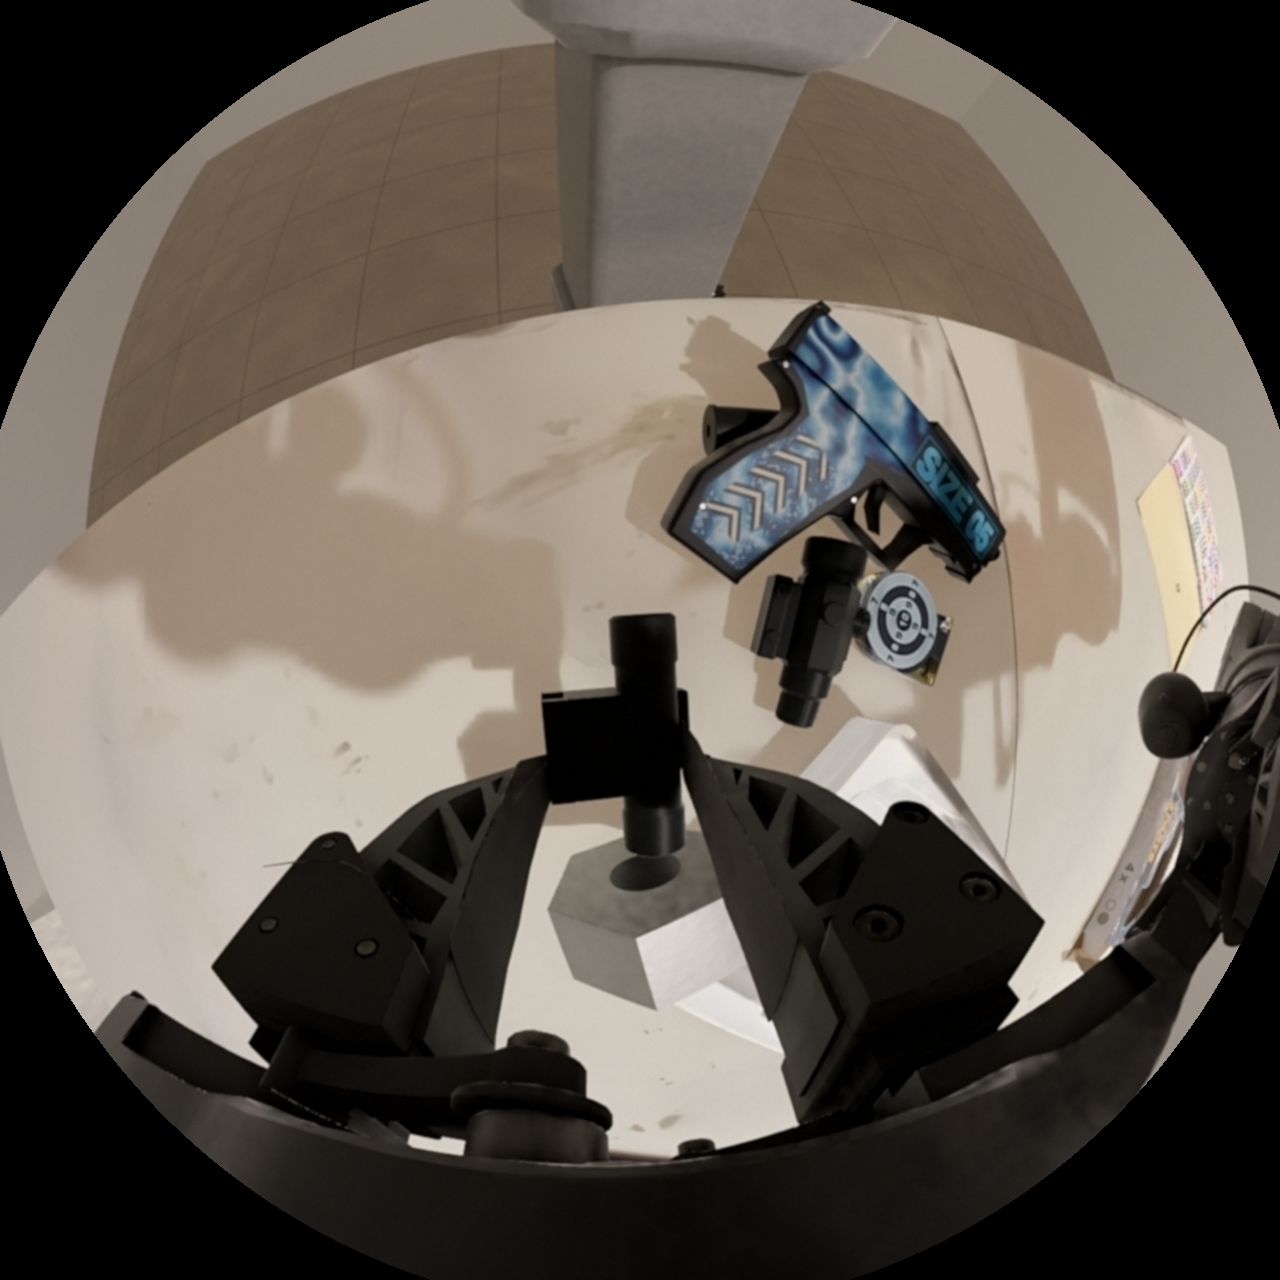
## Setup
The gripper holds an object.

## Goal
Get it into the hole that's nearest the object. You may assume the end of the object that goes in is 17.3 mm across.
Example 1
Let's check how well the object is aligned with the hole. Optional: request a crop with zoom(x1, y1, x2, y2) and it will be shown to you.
zoom(460, 640, 870, 1050)
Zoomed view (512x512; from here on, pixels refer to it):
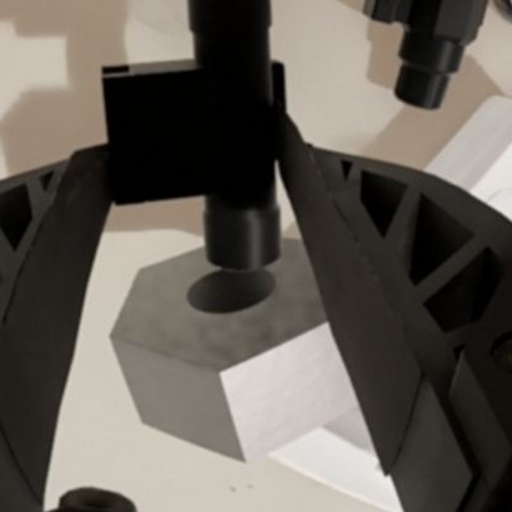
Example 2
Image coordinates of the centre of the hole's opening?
(231, 288)
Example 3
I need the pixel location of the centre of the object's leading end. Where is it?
(243, 256)
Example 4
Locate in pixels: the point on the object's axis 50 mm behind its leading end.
(231, 35)
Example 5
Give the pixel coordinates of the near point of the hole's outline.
(235, 312)
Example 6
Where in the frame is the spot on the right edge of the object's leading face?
(282, 251)
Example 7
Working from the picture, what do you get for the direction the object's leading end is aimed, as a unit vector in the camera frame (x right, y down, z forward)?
[0.06, 1.00, 0.04]
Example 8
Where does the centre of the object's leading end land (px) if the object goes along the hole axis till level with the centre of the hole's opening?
(251, 289)
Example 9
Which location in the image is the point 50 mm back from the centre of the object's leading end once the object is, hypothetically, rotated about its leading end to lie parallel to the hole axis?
(198, 40)
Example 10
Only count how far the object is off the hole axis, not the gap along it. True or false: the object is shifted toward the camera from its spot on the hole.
True
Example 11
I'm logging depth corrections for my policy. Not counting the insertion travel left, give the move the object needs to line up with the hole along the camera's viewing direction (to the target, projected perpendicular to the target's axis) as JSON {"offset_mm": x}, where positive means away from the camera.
{"offset_mm": 2}
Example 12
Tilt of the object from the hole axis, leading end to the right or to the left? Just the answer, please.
left
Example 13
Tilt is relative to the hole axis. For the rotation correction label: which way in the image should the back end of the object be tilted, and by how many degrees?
Left, 8°
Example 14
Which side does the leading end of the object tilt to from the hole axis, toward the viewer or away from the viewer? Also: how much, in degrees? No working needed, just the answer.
0°
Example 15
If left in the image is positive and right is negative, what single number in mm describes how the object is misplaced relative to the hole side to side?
-5 mm
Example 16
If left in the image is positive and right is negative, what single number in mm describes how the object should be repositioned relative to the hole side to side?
+5 mm
